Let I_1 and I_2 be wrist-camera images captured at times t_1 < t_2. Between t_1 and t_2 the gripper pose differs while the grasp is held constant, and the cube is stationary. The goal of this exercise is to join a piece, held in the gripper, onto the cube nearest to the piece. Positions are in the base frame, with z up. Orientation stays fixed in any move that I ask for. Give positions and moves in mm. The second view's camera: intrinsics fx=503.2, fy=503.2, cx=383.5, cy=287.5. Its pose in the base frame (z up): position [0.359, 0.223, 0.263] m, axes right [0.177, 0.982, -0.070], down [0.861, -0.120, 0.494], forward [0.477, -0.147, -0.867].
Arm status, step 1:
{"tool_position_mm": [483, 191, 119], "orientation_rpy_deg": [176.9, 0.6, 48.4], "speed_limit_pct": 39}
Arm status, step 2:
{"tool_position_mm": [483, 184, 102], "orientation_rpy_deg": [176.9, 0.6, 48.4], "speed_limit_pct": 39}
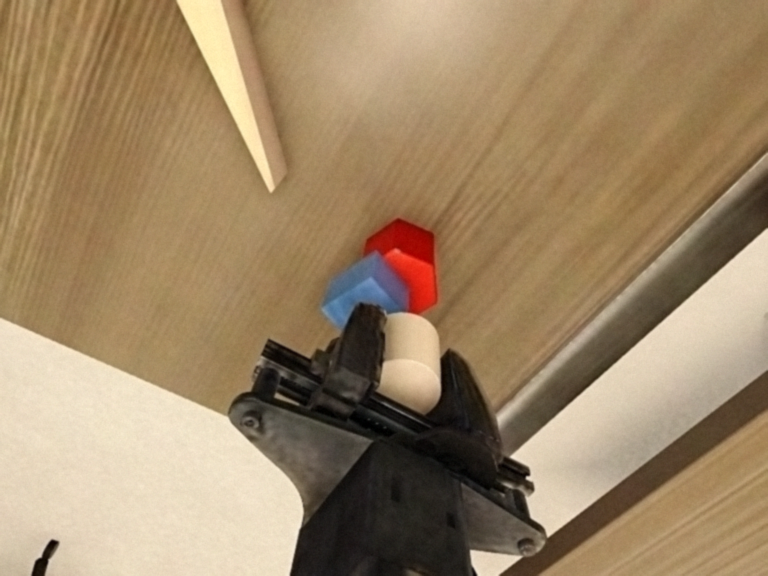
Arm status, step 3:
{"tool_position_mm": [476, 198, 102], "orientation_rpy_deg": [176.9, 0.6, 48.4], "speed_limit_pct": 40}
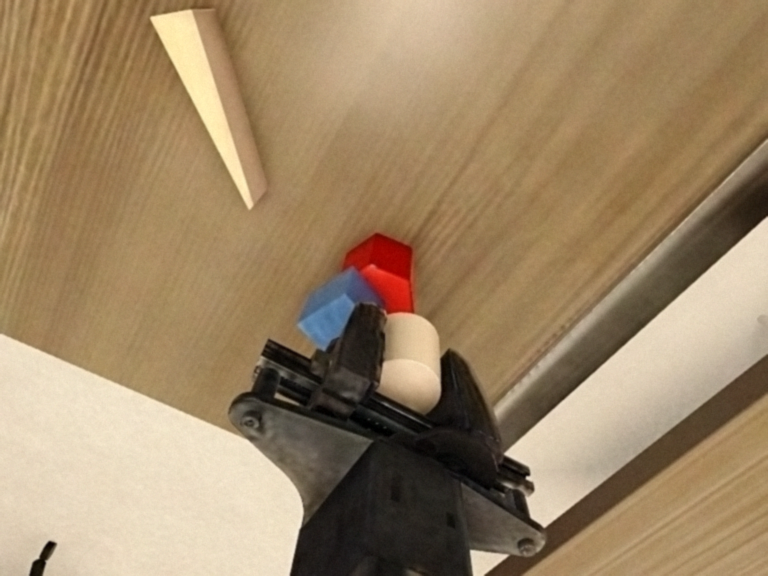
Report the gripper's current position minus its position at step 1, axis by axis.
[-7, 7, -17]
